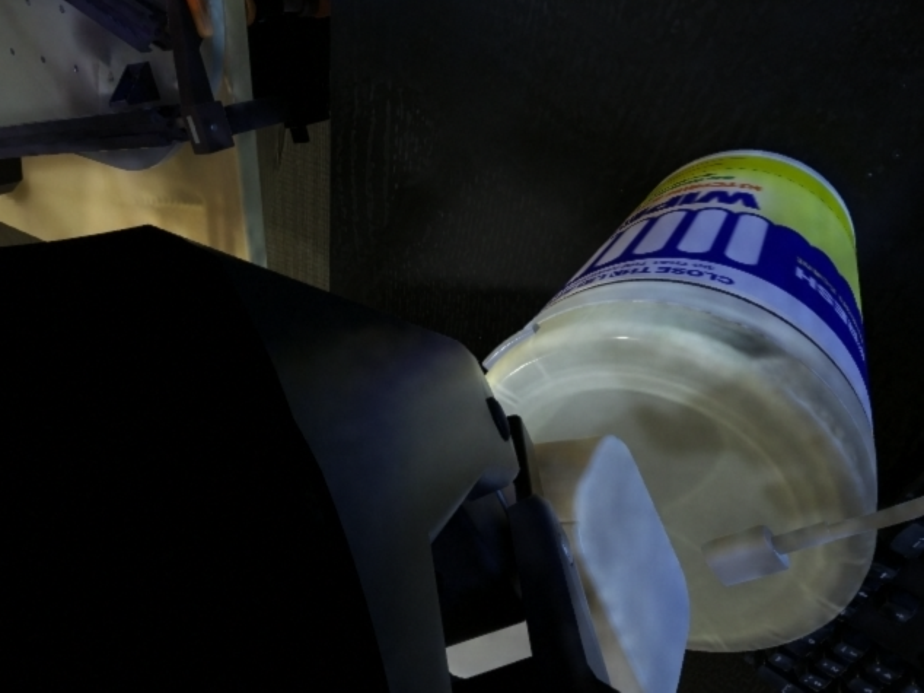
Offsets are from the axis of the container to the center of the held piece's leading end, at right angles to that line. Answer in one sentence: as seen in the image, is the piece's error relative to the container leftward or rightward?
Its error is leftward.
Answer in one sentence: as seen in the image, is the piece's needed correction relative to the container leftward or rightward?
Its needed correction is rightward.
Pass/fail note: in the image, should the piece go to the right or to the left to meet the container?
To the right
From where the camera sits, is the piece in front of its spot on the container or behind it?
in front
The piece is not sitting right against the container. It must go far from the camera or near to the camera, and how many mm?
Far from the camera, by 23.1 mm.
